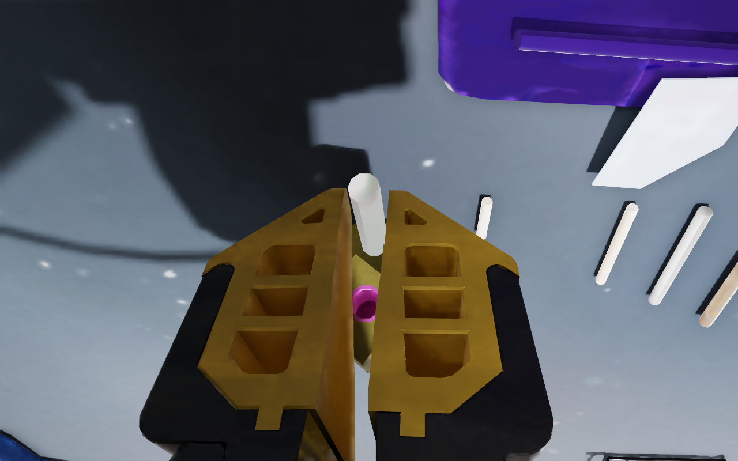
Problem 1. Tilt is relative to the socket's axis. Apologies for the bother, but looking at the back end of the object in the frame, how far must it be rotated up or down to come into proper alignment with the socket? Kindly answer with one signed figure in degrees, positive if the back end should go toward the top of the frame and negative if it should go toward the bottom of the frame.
-5°

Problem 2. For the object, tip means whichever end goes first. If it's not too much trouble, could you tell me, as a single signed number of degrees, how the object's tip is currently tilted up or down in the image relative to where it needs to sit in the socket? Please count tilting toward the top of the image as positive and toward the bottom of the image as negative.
-5°

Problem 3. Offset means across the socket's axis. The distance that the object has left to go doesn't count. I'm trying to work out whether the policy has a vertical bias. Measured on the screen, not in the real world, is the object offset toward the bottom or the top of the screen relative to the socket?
Top

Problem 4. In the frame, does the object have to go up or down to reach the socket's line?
It has to go down in the frame.

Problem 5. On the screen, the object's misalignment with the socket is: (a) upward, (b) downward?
(a) upward

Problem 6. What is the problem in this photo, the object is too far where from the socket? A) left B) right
B

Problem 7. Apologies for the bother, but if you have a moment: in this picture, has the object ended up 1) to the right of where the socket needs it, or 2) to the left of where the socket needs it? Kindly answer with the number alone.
1

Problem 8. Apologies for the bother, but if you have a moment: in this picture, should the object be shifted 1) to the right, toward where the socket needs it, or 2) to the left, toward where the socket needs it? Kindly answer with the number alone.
2
